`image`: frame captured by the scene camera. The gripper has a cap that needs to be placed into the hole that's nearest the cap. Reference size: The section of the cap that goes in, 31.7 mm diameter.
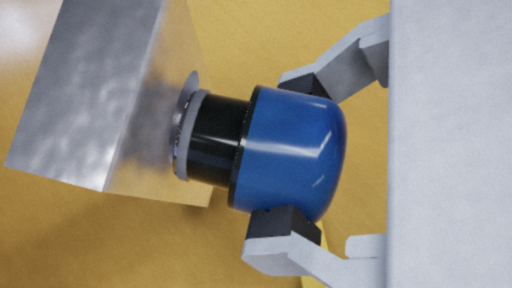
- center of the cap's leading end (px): (186, 133)
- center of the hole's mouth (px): (184, 117)
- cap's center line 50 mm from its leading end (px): (331, 167)
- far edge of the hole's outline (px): (193, 120)
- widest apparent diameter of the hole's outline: 95 px
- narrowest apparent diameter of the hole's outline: 20 px
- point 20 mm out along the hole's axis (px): (241, 131)
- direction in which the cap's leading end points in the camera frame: [-0.97, -0.23, 0.04]
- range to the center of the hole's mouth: 14.4 cm
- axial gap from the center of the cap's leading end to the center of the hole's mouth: 2.2 mm
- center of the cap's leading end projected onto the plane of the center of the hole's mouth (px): (179, 131)

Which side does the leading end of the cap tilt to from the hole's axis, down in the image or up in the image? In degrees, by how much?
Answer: down, 1.0°

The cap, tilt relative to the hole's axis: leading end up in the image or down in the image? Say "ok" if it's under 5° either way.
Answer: ok

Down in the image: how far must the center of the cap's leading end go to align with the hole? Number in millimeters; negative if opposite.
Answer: -5.2
